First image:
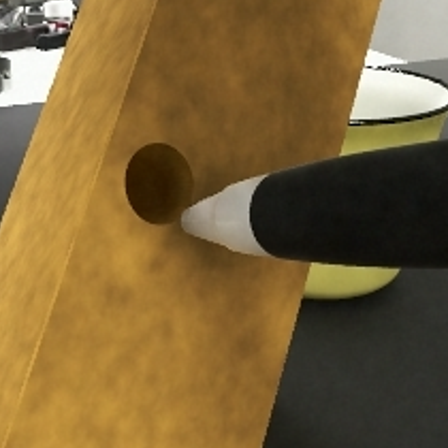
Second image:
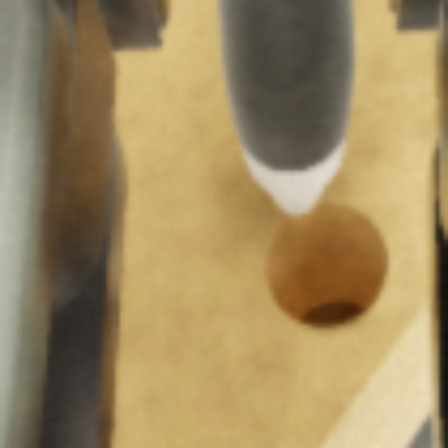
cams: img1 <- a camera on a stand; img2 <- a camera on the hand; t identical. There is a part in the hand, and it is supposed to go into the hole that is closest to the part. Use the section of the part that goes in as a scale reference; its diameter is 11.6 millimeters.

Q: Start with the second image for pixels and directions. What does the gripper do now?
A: Shift the part 2.2 mm to the right and 7.0 mm nearer to the camera. Then guide it straight in.
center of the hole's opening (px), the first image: (160,184)
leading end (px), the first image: (190,220)
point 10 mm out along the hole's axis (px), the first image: (203,177)
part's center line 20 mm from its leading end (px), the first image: (292,214)
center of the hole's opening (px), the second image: (327,264)
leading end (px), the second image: (297,196)
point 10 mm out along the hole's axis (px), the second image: (323,224)
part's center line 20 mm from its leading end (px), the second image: (292,111)
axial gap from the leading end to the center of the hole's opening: 0.8 mm
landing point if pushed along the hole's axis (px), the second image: (297,199)
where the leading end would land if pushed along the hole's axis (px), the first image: (187,221)

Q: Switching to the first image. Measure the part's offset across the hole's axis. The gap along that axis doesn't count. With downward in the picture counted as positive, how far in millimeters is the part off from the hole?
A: +6.0 mm

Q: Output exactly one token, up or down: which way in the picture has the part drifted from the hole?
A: down
